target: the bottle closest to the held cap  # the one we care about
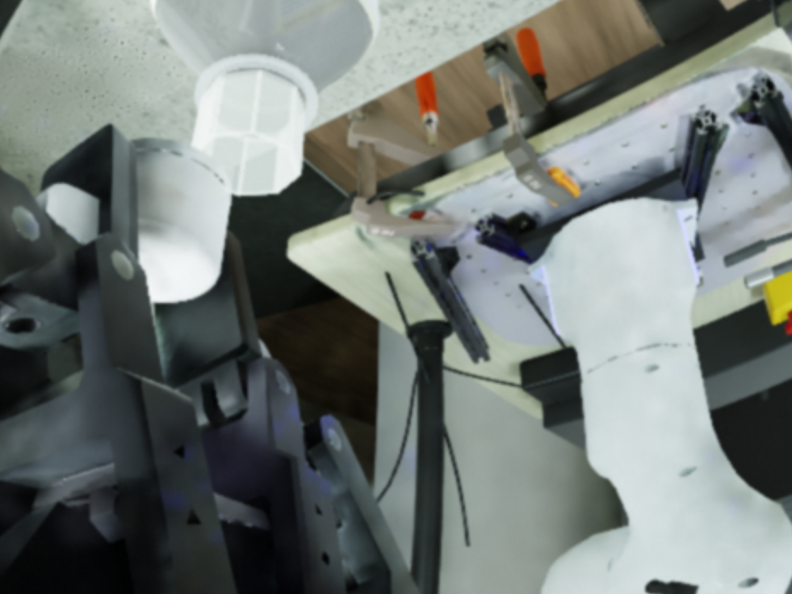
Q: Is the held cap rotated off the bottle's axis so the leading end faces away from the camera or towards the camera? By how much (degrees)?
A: 4° away
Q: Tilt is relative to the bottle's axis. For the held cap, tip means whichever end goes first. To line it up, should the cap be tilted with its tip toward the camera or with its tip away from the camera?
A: Tilt it 4° with its tip toward the camera.
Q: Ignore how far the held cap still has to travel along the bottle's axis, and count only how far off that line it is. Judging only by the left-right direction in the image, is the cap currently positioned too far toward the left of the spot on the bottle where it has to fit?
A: Yes
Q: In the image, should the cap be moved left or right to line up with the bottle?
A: Right
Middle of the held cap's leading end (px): [163, 184]
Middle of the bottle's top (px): [245, 165]
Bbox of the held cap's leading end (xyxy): [97, 136, 231, 225]
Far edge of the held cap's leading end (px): [159, 223]
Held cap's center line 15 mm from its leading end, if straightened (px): [150, 241]
